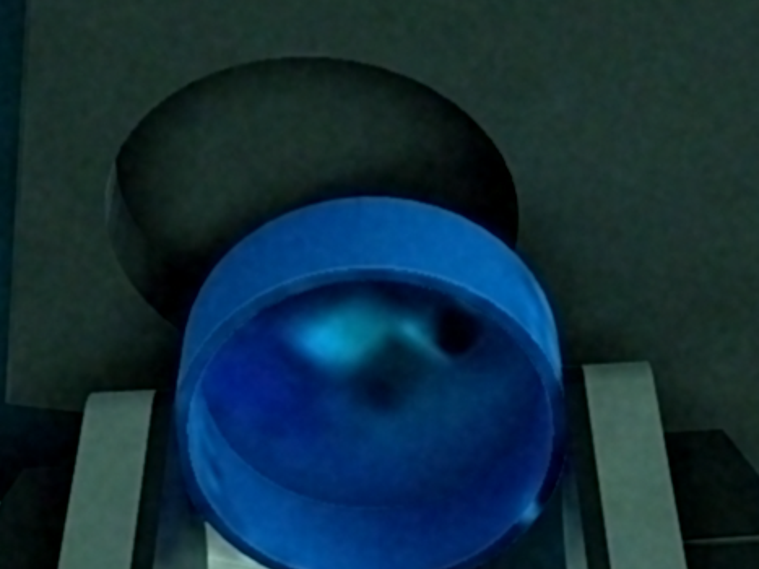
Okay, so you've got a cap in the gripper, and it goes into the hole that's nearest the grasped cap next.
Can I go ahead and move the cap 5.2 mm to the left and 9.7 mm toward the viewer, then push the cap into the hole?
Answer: No. Tilt the cap's tail end 12° away from the viewer, pivoting on its leading end. Then make that move, and push it straight in.
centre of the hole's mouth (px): (312, 222)
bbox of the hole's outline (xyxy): [104, 57, 517, 368]
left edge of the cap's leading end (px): (183, 351)
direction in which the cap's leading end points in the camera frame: [-0.01, -0.44, 0.90]
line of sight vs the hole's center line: 41°
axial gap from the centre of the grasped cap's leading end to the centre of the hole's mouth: 5.2 mm
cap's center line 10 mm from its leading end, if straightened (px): (368, 451)
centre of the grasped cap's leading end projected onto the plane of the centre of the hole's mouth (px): (372, 313)
